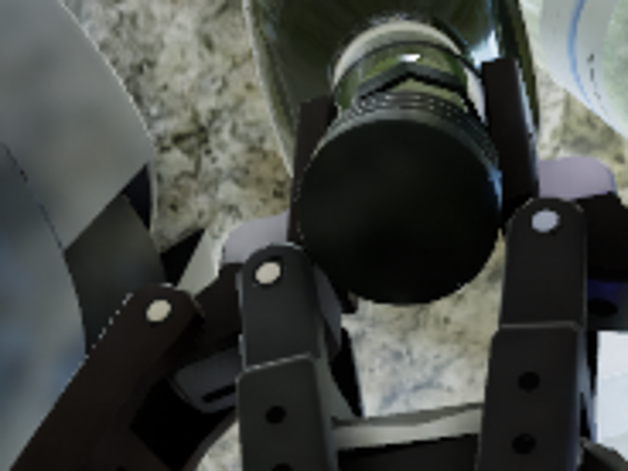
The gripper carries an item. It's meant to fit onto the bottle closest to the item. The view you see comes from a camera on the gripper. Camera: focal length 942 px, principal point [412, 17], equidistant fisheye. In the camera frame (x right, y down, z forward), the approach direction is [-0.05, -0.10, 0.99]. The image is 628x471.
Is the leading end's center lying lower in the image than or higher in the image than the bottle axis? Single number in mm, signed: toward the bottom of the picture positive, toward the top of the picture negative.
4.4

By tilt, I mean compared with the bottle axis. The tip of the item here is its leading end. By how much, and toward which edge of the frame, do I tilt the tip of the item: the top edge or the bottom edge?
6.0° toward the bottom edge

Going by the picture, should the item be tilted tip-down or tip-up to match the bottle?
tip-down

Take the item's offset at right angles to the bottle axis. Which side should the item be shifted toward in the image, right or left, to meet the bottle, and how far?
Right, 1.8 mm

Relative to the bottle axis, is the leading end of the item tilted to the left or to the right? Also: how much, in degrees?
8.2° right
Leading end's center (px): [407, 177]
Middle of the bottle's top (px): [416, 145]
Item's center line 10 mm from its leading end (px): [401, 200]
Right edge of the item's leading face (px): [501, 180]
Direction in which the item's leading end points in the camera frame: [0.09, -0.20, 0.98]
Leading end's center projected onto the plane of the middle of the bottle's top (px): [406, 170]
